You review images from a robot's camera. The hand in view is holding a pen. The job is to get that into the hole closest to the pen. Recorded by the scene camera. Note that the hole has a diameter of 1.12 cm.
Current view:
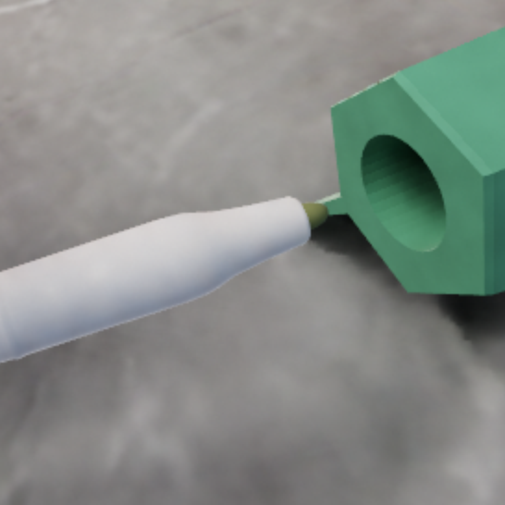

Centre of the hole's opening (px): (400, 193)
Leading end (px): (328, 209)
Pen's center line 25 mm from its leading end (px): (48, 301)
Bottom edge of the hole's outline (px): (428, 251)
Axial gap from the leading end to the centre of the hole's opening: 7 mm
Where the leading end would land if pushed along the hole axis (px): (410, 176)
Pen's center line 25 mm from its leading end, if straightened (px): (55, 318)
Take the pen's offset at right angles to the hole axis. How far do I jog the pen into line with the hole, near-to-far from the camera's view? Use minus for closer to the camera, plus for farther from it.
+2 mm
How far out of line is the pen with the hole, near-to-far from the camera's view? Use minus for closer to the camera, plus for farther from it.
-2 mm
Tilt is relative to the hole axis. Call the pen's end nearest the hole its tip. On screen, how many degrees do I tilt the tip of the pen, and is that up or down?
4°, up
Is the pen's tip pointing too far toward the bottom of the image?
Yes
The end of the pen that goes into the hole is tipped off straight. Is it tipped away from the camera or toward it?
toward
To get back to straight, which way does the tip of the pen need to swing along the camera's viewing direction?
Away from the camera
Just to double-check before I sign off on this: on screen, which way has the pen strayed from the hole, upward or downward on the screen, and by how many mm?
Upward, 1 mm
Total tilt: 7 degrees
